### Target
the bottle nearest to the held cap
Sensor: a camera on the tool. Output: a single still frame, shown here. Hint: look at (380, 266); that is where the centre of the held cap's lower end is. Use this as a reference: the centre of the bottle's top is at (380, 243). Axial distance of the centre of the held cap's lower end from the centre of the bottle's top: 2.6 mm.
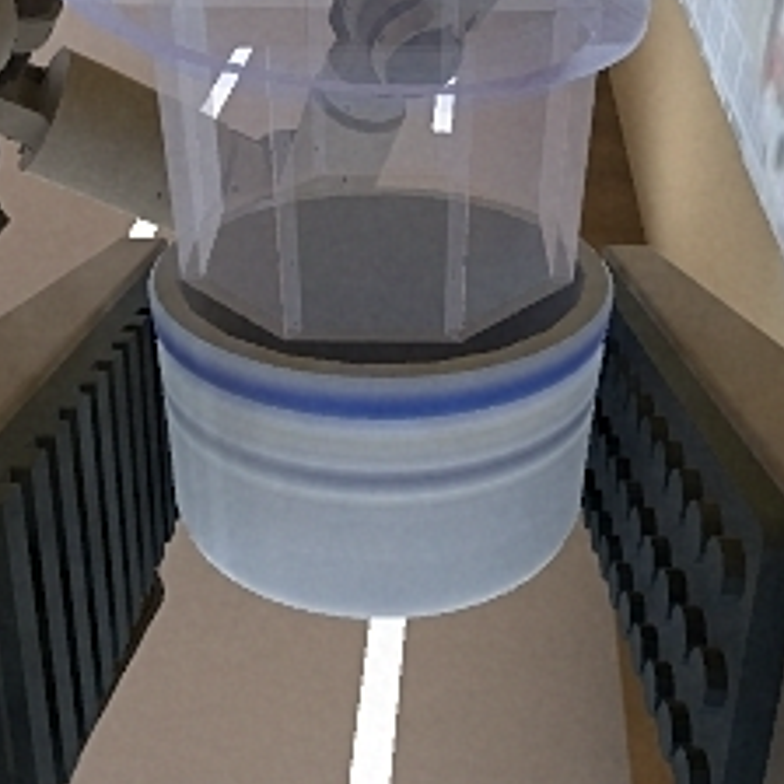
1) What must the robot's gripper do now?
Swing the held cap's tail end 4° away from the viewer, pivoting on its leading end. Shift the held cap 2 mm toward the viewer. Then slide it straight on.
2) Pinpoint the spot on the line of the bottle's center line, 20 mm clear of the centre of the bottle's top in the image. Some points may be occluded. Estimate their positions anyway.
(381, 466)
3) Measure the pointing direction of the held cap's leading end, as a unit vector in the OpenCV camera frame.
[0.00, -0.83, -0.56]
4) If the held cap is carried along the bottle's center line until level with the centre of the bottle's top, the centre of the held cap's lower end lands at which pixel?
(380, 233)
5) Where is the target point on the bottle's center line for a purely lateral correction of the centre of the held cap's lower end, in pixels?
(380, 277)
